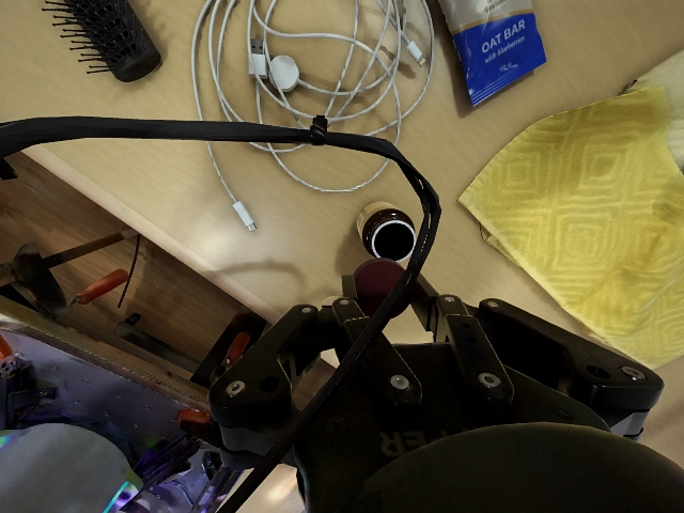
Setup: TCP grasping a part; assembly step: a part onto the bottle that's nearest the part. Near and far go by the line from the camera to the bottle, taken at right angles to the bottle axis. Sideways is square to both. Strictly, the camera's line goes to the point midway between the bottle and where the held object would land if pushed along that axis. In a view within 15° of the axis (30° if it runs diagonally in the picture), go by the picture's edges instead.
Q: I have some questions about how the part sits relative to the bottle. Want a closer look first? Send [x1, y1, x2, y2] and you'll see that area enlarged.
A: [290, 170, 460, 340]
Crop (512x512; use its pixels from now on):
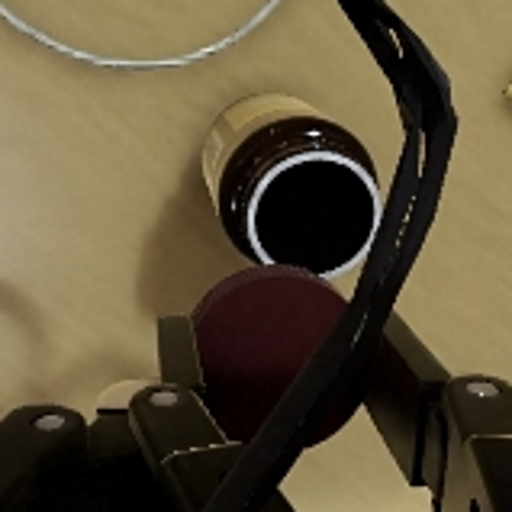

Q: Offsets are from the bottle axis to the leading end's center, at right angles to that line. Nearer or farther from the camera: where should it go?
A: nearer

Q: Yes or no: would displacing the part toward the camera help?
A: Yes

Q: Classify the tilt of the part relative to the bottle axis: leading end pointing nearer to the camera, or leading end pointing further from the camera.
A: Further

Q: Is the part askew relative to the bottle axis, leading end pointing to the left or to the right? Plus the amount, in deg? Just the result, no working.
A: Left, 4°

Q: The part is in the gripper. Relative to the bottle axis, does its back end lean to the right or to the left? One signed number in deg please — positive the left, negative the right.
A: -4

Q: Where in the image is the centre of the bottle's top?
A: (314, 219)

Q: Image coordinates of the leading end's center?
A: (271, 352)

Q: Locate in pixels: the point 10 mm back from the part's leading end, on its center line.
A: (279, 367)

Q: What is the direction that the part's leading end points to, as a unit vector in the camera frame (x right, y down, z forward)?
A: [-0.03, -0.21, 0.98]

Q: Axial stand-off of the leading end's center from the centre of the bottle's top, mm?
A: 34.4 mm

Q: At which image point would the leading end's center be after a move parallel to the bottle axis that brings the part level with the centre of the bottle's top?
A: (251, 296)

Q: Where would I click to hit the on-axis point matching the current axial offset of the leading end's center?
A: (348, 262)

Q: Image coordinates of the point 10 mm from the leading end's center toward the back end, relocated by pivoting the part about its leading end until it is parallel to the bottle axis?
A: (278, 372)
